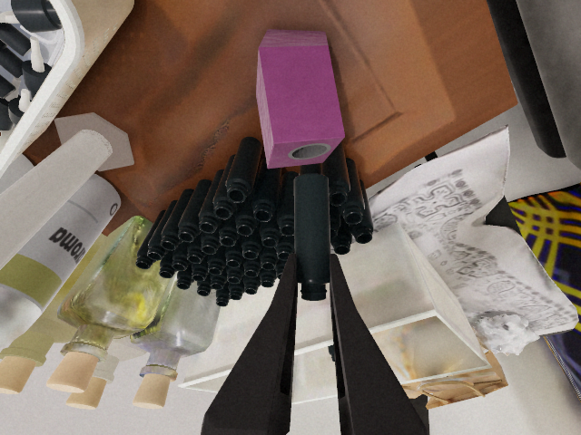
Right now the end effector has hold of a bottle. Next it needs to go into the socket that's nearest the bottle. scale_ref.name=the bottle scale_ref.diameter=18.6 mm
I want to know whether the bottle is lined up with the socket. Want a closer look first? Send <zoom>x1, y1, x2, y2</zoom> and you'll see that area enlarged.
<zoom>170, 100, 400, 330</zoom>
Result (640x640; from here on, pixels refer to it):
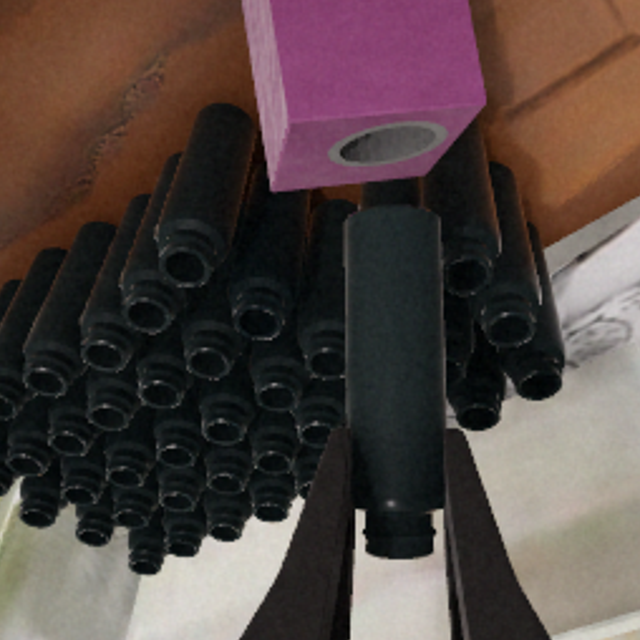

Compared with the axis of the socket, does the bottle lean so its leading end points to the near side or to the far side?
Far side

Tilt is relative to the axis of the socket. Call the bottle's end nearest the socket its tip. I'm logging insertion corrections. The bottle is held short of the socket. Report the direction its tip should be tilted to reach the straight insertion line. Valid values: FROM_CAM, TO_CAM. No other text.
TO_CAM
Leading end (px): [392, 217]
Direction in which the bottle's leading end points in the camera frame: [-0.01, -0.99, 0.15]

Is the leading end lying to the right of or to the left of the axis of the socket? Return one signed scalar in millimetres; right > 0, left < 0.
-1.5

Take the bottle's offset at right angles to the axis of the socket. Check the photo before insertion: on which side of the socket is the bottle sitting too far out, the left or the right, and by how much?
The left, 1.5 mm
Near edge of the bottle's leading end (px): [389, 203]
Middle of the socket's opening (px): [387, 145]
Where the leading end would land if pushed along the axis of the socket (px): [379, 143]
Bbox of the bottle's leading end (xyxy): [344, 202, 440, 231]
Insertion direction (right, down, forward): [-0.16, -0.98, 0.10]
